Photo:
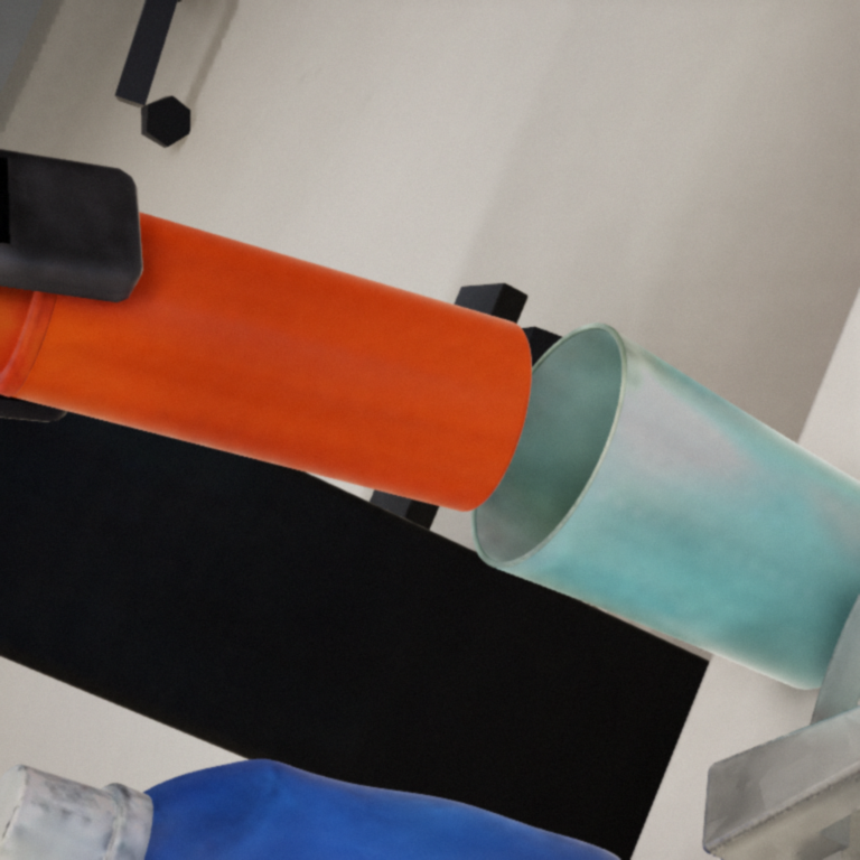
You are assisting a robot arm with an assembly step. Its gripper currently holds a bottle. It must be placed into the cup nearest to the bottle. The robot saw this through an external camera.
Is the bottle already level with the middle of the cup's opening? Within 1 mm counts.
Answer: no
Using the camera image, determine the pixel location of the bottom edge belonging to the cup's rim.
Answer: [488, 558]
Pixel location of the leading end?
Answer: [490, 417]
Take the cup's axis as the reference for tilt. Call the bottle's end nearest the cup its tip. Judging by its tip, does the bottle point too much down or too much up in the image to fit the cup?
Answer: up
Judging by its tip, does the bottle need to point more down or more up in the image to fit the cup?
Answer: down
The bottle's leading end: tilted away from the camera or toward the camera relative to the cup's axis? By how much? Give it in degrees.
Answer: 1° toward
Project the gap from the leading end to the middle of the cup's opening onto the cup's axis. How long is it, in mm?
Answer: 11.8 mm
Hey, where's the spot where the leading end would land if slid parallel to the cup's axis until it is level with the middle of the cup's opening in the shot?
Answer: [545, 445]
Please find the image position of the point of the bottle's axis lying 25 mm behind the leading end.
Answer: [357, 381]
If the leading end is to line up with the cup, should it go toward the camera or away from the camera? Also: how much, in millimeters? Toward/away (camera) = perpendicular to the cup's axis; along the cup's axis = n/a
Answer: 0.5 mm away
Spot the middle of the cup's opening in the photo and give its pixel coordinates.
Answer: [545, 443]
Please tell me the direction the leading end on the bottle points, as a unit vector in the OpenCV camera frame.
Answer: [0.91, 0.25, 0.34]
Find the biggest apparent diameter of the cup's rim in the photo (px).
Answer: 252
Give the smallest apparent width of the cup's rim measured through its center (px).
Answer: 103
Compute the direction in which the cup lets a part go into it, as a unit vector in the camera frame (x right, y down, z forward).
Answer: [0.83, 0.41, 0.37]
